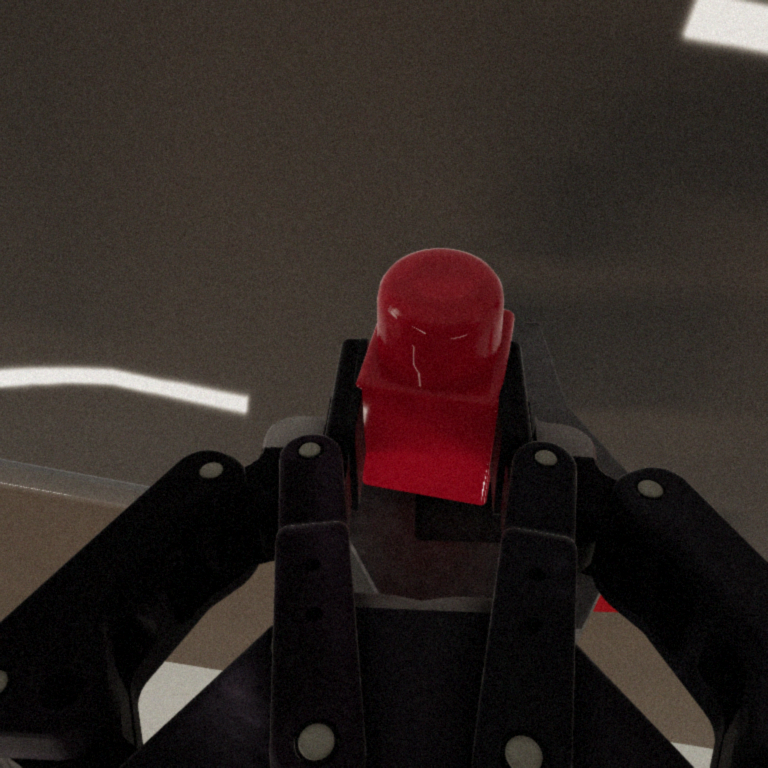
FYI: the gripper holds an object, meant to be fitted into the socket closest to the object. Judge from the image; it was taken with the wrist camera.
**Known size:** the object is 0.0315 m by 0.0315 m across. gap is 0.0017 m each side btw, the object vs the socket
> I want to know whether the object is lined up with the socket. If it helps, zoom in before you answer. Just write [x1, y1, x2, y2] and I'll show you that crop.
[230, 240, 680, 690]
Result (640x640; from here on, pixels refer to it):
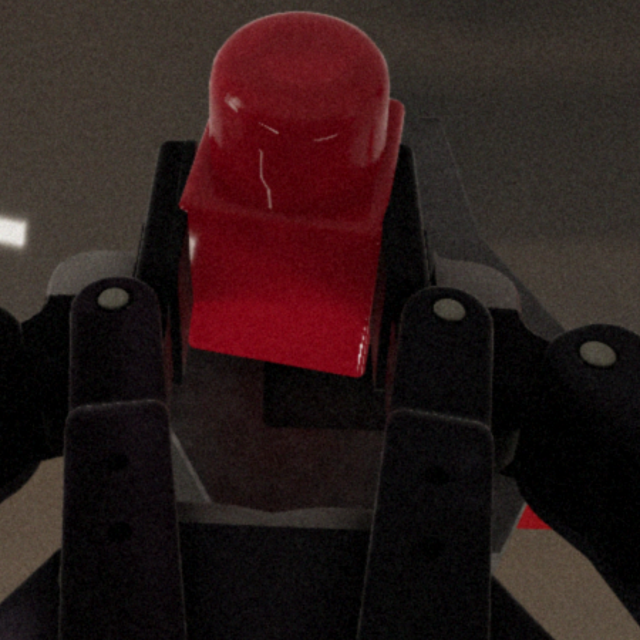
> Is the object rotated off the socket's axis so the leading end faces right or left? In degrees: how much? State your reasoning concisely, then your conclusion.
Leading end at [290, 293]
50 mm back along its center line: [299, 89]
If it were straight, that would be at [300, 89]
The difference has a component of 1.9 px left
At about 6.72 px/mm, that's 1.9 / 6.72 = 0.3 mm
Its back end leans asin(0.3 / 50) = 0° that way
So: 0 degrees
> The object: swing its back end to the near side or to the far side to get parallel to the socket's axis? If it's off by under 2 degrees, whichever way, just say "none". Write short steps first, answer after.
Leading end at [290, 293]
50 mm back along its center line: [299, 89]
If it were straight, that would be at [300, 89]
The difference has a component of 0.0 px to the far side
At about 4.49 px/mm, that's 0.0 / 4.49 = 0.0 mm
Its back end leans asin(0.0 / 50) = 0° that way
So: none
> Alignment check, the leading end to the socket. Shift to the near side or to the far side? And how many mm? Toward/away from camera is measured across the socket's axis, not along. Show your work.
Leading end at [290, 293], socket at [354, 350]
Gap along the axis ≈ 14.7 mm
Pushed straight in, it lands at [287, 338]
Its miss has a component of 4.1 px to the far side
Scale that way ≈ 4.26 px/mm
Offset = 4.1 / 4.26 = 1.0 mm
So: near side, 1.0 mm
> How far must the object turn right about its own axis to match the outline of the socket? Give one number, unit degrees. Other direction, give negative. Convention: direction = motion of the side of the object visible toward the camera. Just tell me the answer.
10
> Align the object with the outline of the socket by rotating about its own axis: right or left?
right
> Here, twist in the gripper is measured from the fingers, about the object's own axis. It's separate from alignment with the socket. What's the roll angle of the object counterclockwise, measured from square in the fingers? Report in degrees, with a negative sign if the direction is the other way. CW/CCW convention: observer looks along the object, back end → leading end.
-10
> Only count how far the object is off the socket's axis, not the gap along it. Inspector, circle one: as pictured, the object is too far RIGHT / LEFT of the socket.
Left
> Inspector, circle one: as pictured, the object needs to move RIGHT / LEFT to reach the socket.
Right
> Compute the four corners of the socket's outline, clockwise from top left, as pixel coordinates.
[266, 276], [436, 281], [454, 433], [262, 426]
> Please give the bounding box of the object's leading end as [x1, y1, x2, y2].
[186, 217, 385, 379]
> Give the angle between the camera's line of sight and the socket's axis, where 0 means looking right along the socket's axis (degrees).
35 degrees
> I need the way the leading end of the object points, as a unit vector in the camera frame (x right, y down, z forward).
[0.02, 0.67, 0.74]
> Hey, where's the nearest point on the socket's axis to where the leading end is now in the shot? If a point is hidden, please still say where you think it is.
[360, 304]
